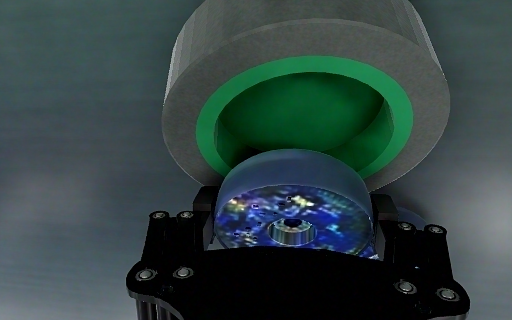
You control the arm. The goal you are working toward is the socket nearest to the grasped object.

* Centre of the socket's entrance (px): (302, 139)
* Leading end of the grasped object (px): (293, 195)
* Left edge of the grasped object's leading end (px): (225, 196)
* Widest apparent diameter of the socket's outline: 181 px
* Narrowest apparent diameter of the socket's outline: 114 px
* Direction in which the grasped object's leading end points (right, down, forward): [0.08, -0.73, 0.68]
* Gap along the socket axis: 4.3 mm
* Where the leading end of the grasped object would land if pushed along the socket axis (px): (292, 186)

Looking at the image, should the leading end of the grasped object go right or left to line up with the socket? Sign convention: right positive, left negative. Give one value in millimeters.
5.6

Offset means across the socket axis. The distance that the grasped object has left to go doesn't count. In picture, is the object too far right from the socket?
No

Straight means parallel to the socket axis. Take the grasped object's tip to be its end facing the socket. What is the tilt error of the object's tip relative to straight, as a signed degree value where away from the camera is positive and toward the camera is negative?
+7°

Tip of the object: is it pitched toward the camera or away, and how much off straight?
Away, 7°

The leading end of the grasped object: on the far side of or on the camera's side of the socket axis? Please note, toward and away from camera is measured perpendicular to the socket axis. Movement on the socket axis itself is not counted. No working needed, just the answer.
Far side

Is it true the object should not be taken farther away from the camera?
Yes

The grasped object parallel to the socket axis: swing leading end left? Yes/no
Yes

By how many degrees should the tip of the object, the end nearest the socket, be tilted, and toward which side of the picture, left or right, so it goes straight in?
4° to the left
